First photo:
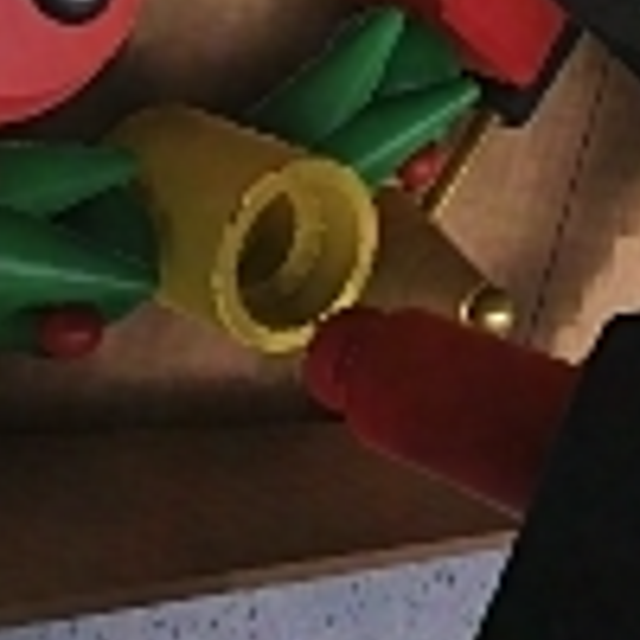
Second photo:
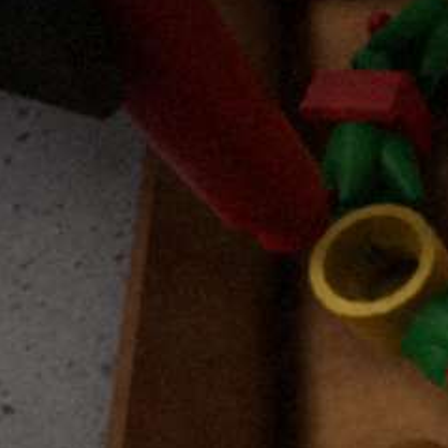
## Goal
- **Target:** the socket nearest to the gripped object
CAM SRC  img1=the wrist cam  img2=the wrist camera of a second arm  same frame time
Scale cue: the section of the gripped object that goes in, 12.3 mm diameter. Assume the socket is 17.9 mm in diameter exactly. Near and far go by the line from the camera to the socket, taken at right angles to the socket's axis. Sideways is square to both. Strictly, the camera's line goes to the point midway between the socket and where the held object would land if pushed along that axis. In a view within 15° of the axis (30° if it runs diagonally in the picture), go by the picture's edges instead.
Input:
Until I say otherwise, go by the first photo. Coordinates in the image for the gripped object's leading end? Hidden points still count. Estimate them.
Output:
x=343, y=353
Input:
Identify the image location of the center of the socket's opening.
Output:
x=301, y=256
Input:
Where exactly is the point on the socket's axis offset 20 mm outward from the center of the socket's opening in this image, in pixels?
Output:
x=421, y=307
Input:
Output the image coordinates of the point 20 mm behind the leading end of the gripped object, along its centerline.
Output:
x=462, y=403
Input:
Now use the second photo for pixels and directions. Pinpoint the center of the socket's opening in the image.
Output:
x=372, y=257
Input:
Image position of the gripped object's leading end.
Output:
x=298, y=227
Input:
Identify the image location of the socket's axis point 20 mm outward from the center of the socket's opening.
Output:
x=325, y=206
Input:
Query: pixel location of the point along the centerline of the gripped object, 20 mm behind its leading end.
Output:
x=240, y=153
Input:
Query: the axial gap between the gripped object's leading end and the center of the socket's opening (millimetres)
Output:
13
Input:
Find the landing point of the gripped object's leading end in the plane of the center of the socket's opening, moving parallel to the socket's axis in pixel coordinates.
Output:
x=330, y=257
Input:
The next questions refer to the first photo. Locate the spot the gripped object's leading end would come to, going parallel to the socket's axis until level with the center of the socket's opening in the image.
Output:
x=270, y=319
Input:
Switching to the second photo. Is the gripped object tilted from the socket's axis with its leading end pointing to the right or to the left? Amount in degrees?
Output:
6 degrees left
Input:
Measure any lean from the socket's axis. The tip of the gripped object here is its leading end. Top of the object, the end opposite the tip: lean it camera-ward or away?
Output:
Camera-ward
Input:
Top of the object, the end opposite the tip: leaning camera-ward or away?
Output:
Away
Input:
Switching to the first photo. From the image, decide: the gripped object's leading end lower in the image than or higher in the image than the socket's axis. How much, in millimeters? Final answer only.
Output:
8 mm lower
